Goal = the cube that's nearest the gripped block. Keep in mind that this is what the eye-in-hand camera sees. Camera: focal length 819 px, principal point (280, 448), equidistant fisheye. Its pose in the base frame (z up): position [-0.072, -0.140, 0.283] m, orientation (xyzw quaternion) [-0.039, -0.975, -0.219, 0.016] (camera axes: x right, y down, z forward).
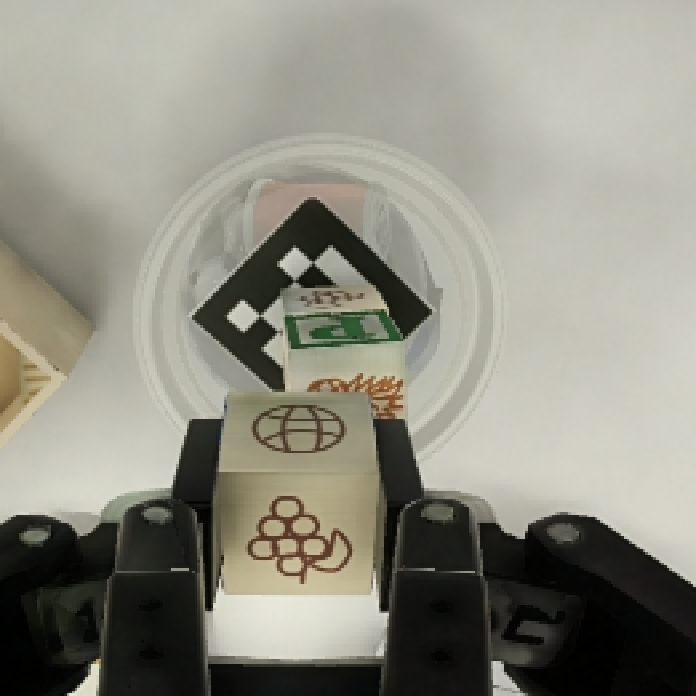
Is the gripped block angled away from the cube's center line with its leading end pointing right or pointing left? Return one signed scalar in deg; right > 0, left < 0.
5
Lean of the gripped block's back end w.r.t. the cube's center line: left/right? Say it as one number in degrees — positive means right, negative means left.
-5
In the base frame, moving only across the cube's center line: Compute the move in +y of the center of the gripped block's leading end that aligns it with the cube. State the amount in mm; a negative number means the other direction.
3
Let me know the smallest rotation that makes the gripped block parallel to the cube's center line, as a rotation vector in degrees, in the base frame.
[8, -4, 0]
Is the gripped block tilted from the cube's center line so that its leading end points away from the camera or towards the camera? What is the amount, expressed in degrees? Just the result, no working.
7 degrees towards
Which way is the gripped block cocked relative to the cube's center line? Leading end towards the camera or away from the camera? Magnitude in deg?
7 degrees towards
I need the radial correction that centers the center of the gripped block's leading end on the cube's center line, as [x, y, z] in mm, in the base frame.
[-15.2, 2.7, 0.0]
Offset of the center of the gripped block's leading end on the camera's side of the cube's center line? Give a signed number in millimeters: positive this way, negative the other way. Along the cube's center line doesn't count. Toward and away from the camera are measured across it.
5
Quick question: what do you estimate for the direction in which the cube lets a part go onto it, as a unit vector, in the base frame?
[0.00, 0.00, -1.00]
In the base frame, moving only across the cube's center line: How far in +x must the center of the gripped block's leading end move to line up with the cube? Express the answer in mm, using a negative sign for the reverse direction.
-15
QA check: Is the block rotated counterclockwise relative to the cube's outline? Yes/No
No
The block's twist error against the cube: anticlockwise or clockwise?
The twist error is clockwise.
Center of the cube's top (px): (349, 400)
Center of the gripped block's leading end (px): (297, 450)
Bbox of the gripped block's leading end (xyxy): [225, 389, 370, 506]
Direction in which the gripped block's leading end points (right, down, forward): [0.01, -0.55, 0.84]
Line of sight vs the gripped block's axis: 33 degrees
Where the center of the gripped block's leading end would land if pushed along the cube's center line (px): (288, 395)
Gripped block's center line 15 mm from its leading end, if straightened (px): (302, 483)
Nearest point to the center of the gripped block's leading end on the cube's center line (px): (368, 455)
